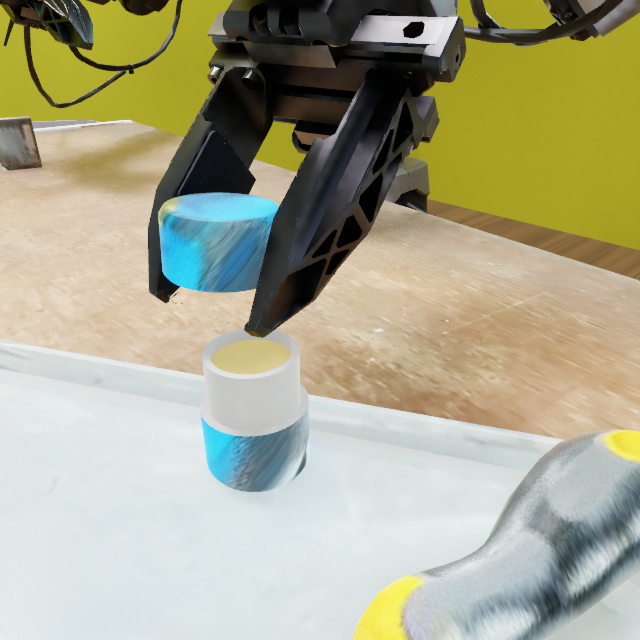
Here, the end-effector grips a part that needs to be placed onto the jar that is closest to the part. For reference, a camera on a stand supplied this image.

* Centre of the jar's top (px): [250, 351]
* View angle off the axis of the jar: 59.0°
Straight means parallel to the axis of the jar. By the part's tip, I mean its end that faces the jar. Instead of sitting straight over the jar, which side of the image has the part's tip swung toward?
Left
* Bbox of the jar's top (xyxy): [202, 328, 298, 378]
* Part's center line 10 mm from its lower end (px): [222, 236]
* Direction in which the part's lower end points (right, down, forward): [-0.05, 0.90, 0.44]
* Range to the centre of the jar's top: 15.3 cm
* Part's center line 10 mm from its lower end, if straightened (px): [220, 237]
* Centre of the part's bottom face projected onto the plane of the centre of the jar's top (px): [228, 328]
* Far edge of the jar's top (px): [248, 328]
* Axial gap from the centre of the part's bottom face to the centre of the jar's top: 18.8 mm
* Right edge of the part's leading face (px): [281, 270]
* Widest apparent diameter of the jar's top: 97 px
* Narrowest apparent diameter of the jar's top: 50 px
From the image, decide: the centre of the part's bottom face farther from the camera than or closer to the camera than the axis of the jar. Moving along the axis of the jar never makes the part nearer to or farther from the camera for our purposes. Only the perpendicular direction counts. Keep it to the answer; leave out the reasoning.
Farther
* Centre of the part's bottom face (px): [223, 270]
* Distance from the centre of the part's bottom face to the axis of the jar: 15.6 mm
